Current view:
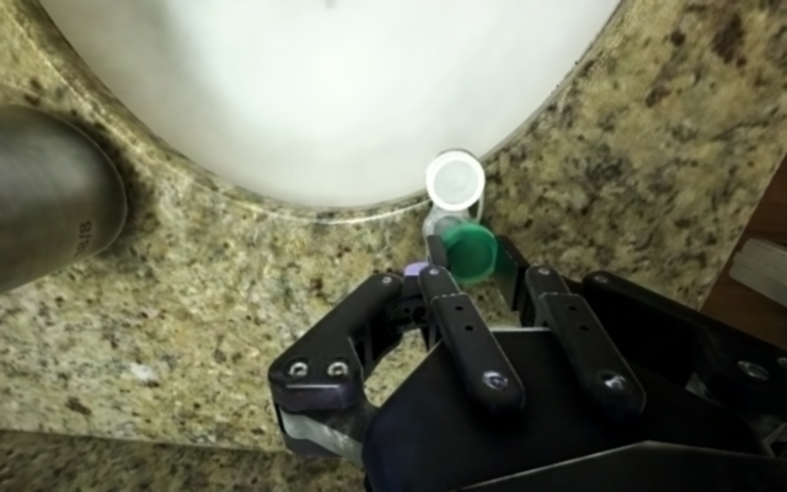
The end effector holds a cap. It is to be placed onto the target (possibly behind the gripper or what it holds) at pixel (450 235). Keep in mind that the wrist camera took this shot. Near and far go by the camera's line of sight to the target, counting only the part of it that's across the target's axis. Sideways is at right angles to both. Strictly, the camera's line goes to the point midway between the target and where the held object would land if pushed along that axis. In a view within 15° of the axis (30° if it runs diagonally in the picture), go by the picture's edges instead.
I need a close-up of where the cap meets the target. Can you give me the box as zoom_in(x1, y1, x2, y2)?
zoom_in(410, 190, 540, 320)
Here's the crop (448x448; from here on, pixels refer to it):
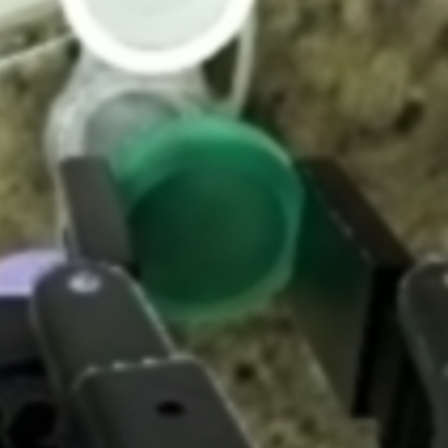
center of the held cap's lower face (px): (193, 206)
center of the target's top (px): (140, 156)
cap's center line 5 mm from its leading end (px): (199, 223)
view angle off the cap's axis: 31°
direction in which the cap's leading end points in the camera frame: [0.02, -0.48, 0.88]
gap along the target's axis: 19.4 mm
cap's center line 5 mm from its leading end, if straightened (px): (199, 220)
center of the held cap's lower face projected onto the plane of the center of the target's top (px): (173, 159)
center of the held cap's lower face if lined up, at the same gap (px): (157, 203)
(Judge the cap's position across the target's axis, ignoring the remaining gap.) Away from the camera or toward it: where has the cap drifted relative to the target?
Away from it
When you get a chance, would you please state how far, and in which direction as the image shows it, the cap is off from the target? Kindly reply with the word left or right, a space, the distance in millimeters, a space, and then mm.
right 4.9 mm
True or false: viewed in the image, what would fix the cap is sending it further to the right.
False
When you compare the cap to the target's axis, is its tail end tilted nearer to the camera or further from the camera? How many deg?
further, 5°
